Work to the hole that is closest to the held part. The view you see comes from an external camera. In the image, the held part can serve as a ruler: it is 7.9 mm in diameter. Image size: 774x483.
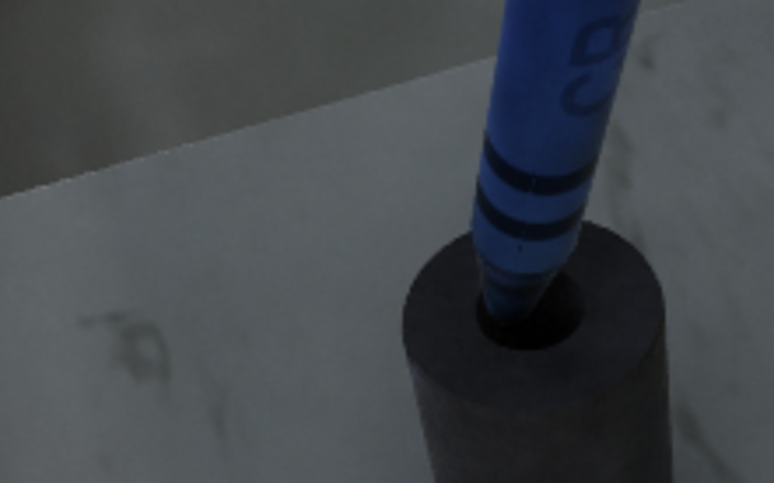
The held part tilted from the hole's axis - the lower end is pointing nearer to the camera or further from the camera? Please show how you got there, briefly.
Lower end at (507, 307)
30 mm back along its center line: (554, 86)
If it were straight, that would be at (462, 15)
The difference has a component of 70.3 px nearer to the camera
At about 10.02 px/mm, that's 70.3 / 10.02 = 7.0 mm
Its rear end leans asin(7.0 / 30) = 13° that way, so its lower end points further from the camera
So: Further

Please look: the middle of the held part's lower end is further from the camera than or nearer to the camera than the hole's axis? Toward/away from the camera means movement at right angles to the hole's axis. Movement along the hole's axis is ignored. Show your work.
Lower end at (507, 307), hole at (530, 308)
Gap along the axis ≈ 3.4 mm
Pushed straight in, it lands at (511, 335)
Its miss has a component of 24.4 px nearer to the camera
Scale that way ≈ 9.33 px/mm
Offset = 24.4 / 9.33 = 2.6 mm
So: Nearer

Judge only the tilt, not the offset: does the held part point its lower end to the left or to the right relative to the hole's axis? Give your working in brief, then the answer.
Lower end at (507, 307)
30 mm back along its center line: (554, 86)
If it were straight, that would be at (462, 15)
The difference has a component of 79.6 px to the right
At about 15.41 px/mm, that's 79.6 / 15.41 = 5.2 mm
Its rear end leans asin(5.2 / 30) = 10° that way, so its lower end points to the left
So: Left

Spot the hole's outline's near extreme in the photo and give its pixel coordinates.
(536, 350)

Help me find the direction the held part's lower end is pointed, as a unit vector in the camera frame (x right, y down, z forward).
[0.01, 0.46, 0.89]

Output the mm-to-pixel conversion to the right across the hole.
12.4

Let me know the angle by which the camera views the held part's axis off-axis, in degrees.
29°

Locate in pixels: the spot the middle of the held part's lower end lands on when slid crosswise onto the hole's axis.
(526, 280)

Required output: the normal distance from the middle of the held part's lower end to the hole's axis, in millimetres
3.2 mm
